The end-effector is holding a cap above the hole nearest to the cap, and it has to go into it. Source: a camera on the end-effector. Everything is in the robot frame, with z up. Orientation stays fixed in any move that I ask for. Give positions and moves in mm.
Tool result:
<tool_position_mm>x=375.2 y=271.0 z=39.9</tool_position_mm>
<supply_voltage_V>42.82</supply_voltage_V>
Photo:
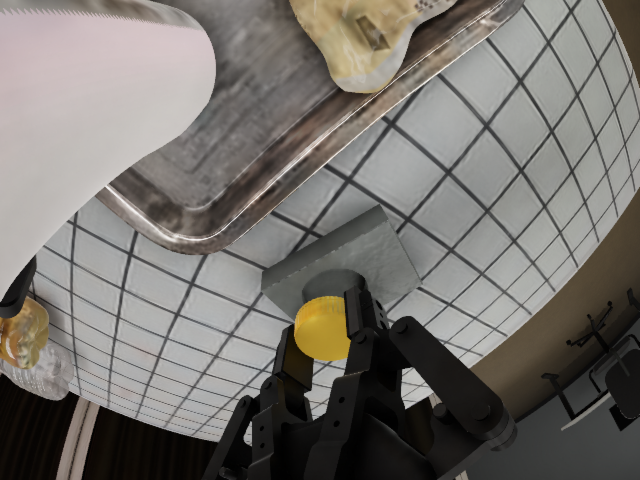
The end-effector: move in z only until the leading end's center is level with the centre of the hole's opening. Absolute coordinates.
x=375.2 y=271.0 z=20.8
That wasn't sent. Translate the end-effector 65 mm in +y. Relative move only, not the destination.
x=0.0 y=65.0 z=0.0
